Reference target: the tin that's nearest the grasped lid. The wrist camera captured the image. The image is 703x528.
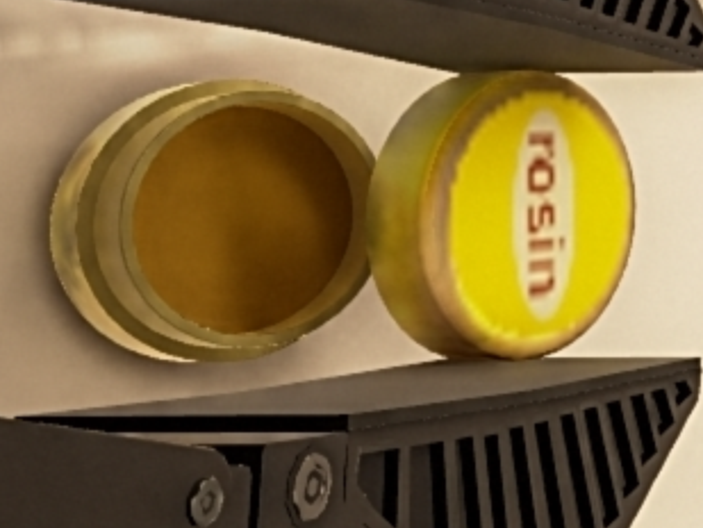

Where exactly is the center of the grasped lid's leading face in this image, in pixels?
(482, 214)
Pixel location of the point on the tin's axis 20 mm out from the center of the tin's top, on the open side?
(352, 212)
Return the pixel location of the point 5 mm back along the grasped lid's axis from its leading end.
(520, 214)
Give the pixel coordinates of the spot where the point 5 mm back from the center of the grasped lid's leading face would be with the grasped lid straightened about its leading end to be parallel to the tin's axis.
(507, 213)
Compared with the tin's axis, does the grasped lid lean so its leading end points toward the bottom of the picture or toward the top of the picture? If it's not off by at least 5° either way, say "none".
none
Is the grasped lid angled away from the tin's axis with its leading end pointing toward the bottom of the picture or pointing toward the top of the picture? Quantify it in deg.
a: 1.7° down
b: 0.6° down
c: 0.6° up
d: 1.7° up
d
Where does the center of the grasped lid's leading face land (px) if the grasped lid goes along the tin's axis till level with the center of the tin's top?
(398, 219)
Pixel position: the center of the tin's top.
(261, 217)
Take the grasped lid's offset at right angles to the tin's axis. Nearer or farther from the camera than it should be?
farther
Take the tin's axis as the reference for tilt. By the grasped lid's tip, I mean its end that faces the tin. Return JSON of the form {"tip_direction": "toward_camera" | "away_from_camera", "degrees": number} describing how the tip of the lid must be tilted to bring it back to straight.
{"tip_direction": "away_from_camera", "degrees": 17.3}
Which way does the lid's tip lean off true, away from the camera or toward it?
Toward
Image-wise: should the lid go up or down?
Up
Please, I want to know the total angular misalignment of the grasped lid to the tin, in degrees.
17.3°
